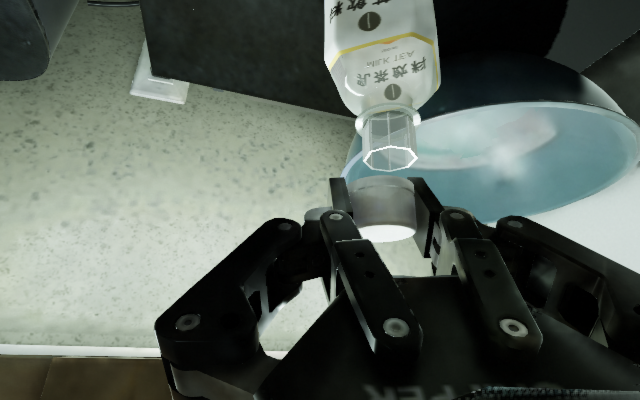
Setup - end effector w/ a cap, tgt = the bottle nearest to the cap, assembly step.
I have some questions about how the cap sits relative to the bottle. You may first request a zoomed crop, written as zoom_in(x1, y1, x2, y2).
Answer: zoom_in(280, 90, 450, 260)
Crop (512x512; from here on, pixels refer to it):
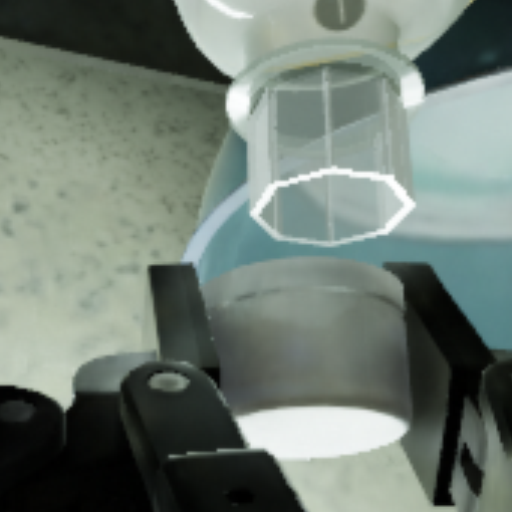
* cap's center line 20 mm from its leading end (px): (304, 423)
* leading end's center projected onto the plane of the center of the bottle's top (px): (291, 190)
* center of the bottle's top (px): (331, 210)
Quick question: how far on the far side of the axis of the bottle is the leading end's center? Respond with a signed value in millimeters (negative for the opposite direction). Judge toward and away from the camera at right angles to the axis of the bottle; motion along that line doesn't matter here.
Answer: -7
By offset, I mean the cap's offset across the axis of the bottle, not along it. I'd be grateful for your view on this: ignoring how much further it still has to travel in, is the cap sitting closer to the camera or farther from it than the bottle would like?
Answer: closer
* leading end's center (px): (295, 295)
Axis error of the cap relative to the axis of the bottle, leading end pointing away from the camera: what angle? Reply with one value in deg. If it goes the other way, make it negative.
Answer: -4.2
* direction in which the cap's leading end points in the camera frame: [-0.01, -0.95, 0.32]
